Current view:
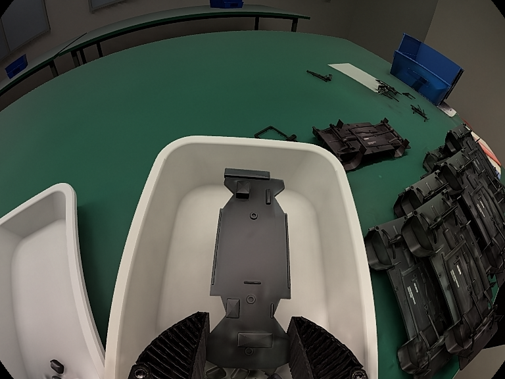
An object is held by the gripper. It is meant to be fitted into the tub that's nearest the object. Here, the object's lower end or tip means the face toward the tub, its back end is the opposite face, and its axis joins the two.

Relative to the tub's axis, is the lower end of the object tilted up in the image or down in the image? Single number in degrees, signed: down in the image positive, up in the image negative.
-1

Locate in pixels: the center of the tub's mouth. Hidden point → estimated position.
(247, 274)

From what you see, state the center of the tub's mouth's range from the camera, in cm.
14.1 cm

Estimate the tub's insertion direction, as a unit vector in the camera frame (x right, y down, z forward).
[-0.07, 0.59, 0.80]

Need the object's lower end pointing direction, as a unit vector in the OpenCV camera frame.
[-0.09, 0.58, 0.81]

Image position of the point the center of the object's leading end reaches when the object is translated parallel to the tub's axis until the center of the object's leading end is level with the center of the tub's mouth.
(250, 264)

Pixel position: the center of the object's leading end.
(251, 258)

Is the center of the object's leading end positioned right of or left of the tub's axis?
right

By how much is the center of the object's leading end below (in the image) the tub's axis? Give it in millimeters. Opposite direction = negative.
-7

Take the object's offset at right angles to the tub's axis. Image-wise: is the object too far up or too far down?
Too far up

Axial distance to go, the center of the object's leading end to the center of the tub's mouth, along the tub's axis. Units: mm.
Unclear when looking along the axis: about 1 to 16 mm. A side view would settle it.

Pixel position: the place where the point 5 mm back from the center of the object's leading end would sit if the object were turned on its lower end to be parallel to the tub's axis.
(252, 256)

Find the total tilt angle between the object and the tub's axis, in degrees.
1°
